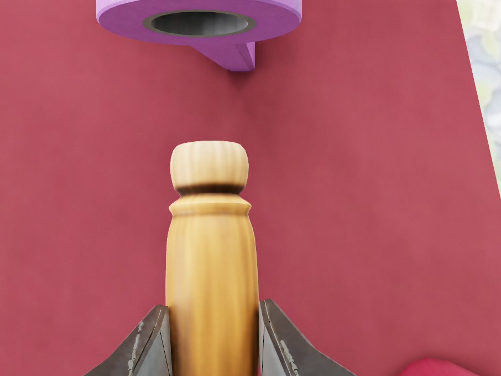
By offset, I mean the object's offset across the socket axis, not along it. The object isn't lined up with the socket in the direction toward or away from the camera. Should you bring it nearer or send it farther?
Farther

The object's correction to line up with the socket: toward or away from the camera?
Away

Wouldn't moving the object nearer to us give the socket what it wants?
No

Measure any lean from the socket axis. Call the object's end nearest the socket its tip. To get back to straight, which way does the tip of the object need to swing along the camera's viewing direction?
Toward the camera

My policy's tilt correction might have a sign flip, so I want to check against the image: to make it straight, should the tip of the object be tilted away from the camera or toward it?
The tip should be tilted toward the camera.

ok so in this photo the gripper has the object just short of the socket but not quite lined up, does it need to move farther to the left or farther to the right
farther to the left

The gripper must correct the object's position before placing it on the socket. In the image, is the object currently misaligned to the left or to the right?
To the right

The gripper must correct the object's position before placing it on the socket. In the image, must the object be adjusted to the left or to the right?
To the left
